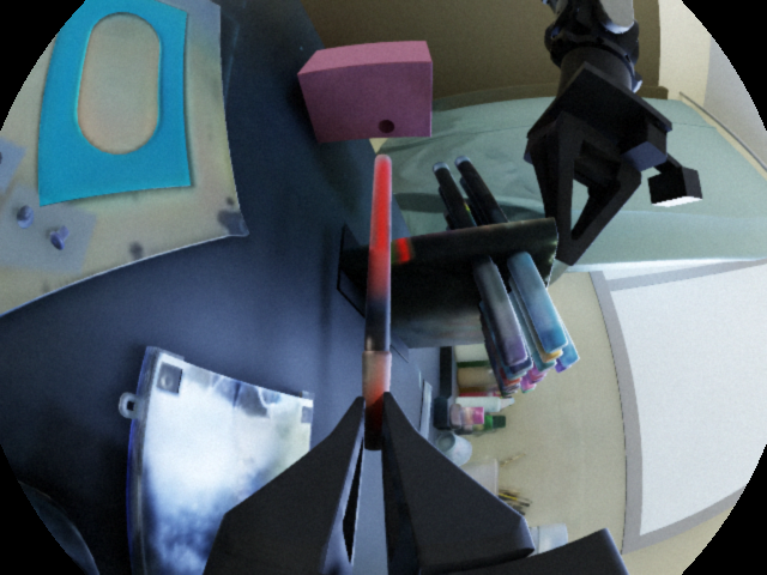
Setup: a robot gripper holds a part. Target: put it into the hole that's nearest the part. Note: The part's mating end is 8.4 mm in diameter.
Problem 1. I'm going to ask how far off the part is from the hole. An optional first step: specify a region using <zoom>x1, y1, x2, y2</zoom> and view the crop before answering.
<zoom>320, 70, 460, 210</zoom>
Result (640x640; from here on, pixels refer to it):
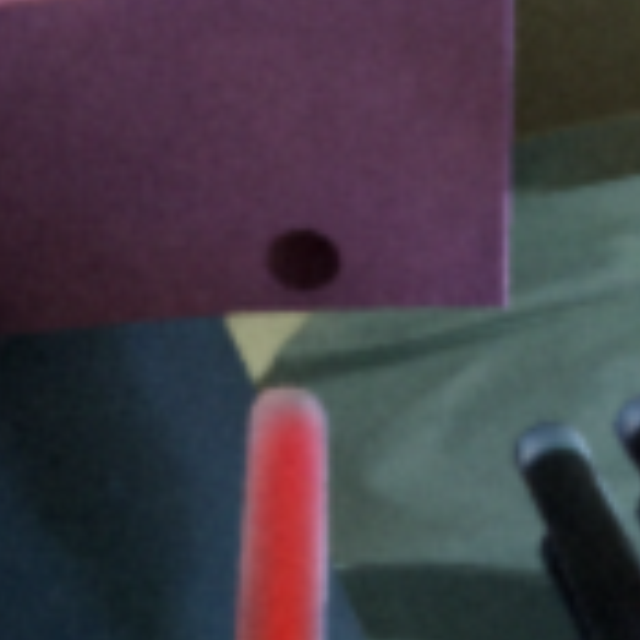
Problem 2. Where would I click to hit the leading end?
(288, 401)
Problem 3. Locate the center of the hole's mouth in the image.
(303, 260)
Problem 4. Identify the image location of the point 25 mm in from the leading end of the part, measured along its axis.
(280, 602)
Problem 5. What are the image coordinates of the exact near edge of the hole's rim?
(305, 229)
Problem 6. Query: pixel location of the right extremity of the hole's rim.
(341, 264)
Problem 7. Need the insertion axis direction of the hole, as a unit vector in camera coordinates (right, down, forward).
[0.05, -0.90, 0.44]
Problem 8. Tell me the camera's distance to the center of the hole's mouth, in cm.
17.0 cm
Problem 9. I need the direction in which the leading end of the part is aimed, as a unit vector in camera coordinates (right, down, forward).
[0.03, -0.98, 0.21]
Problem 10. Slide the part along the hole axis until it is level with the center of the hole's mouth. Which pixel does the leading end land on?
(301, 248)
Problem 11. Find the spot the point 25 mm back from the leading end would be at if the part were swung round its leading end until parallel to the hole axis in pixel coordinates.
(274, 563)
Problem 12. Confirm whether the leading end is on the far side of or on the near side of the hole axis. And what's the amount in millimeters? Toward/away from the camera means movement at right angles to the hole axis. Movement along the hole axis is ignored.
near side, 1.8 mm
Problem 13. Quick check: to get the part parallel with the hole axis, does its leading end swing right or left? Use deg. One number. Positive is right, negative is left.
2.1
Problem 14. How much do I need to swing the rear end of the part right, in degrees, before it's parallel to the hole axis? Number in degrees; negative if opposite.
-2.1
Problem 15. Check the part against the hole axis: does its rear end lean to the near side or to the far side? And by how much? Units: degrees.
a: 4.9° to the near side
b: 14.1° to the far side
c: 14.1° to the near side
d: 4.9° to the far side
b
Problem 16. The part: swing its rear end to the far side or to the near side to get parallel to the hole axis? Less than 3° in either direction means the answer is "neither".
near side
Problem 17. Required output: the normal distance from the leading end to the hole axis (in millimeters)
1.9 mm
